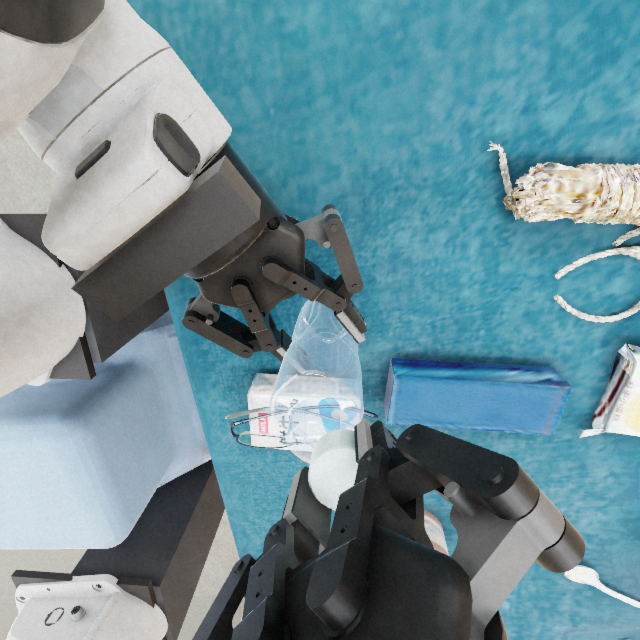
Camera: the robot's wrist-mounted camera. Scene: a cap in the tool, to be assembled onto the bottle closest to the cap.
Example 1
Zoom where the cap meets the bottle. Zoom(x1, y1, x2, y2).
zoom(250, 360, 450, 560)
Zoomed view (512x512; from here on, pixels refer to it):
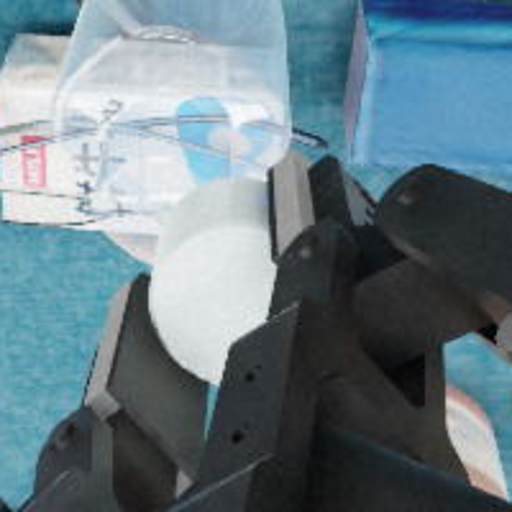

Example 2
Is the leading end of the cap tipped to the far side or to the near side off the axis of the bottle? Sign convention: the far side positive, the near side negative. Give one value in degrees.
13

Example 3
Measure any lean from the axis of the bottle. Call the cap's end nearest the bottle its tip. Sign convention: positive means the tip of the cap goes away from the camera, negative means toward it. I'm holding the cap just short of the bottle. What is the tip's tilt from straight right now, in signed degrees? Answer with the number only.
13

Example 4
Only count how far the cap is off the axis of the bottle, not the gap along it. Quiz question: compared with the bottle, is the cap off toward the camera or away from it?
Away from it

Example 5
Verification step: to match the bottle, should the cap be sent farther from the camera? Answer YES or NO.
NO
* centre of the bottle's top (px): [159, 213]
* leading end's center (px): [242, 256]
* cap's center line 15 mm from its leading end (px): [241, 299]
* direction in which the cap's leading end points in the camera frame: [0.08, -0.16, 0.98]
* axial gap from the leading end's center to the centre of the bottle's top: 5.7 mm
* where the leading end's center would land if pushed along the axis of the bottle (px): [243, 237]
